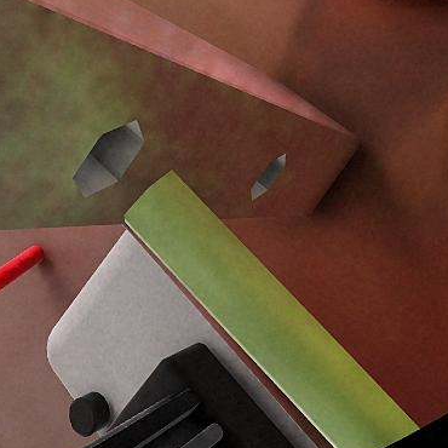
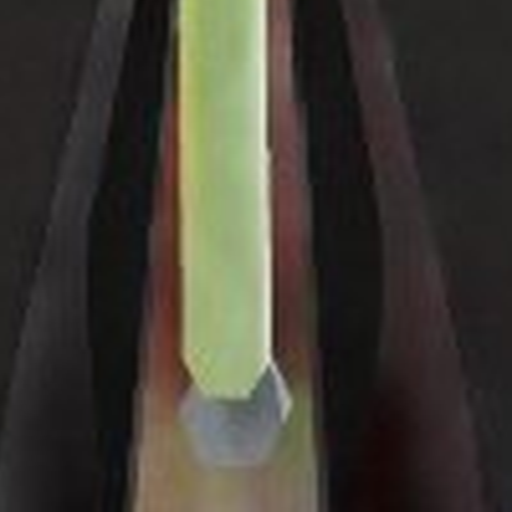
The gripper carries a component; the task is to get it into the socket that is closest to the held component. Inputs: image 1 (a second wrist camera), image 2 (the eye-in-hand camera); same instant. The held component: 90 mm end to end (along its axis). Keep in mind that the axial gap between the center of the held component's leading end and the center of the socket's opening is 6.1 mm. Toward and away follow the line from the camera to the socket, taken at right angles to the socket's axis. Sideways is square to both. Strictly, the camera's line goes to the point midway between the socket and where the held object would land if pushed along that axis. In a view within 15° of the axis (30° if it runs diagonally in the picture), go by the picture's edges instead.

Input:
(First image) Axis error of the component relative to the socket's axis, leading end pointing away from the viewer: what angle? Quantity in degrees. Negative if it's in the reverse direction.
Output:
-15
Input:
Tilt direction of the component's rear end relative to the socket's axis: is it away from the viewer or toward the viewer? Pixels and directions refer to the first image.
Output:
Away
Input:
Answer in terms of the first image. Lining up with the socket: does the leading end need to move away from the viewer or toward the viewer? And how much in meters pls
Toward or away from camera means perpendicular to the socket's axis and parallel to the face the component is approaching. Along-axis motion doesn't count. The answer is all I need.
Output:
Toward, 0.0003 m
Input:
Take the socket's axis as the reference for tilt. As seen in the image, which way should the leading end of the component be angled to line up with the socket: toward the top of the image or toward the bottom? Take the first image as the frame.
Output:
bottom
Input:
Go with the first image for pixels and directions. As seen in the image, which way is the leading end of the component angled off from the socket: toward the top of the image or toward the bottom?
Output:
top
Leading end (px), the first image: (147, 195)
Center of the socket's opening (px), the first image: (110, 159)
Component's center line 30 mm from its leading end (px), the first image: (361, 433)
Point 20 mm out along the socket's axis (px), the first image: (244, 285)
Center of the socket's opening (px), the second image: (235, 406)
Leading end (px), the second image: (226, 360)
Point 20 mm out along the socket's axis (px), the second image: (199, 262)
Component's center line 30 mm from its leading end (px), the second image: (231, 65)
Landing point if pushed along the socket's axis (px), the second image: (237, 403)
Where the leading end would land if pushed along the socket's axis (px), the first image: (110, 160)
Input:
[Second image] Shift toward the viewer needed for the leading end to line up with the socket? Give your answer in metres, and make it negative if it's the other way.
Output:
0.0002
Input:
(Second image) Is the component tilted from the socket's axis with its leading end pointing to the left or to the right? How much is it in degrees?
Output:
Left, 13 degrees
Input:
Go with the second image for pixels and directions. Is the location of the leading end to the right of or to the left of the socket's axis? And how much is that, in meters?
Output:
Right, 0.0002 m
